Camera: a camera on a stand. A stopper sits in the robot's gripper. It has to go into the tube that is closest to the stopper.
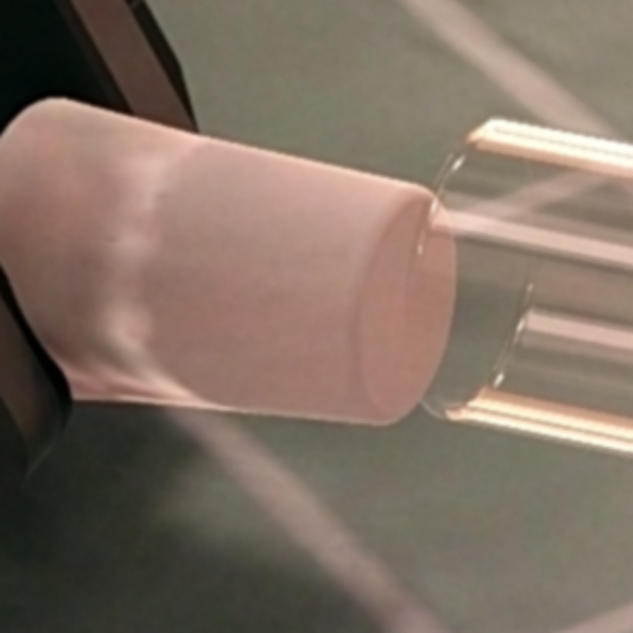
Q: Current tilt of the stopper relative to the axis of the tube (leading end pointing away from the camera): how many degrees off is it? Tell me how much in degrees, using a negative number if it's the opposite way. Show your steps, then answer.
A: Leading end at (408, 306)
20 mm back along its center line: (135, 262)
If it were straight, that would be at (135, 251)
The difference has a component of 1.6 px away from the camera
At about 6.5 px/mm, that's 1.6 / 6.5 = 0.2 mm
Its rear end leans asin(0.2 / 20) = 1° that way, so its leading end points toward the camera
Final answer: -1
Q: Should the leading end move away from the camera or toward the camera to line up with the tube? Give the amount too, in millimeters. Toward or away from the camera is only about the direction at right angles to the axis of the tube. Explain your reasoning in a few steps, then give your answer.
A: Leading end at (408, 306), tube at (470, 266)
Gap along the axis ≈ 7.0 mm
Pushed straight in, it lands at (504, 326)
Its miss has a component of 46.0 px away from the camera
Scale that way ≈ 6.05 px/mm
Offset = 46.0 / 6.05 = 7.6 mm
Final answer: Toward, 7.6 mm
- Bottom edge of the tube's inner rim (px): (441, 405)
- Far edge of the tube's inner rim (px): (523, 277)
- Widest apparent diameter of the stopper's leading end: 243 px
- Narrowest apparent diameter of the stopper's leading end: 100 px
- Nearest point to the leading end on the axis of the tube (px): (372, 246)
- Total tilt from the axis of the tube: 2°
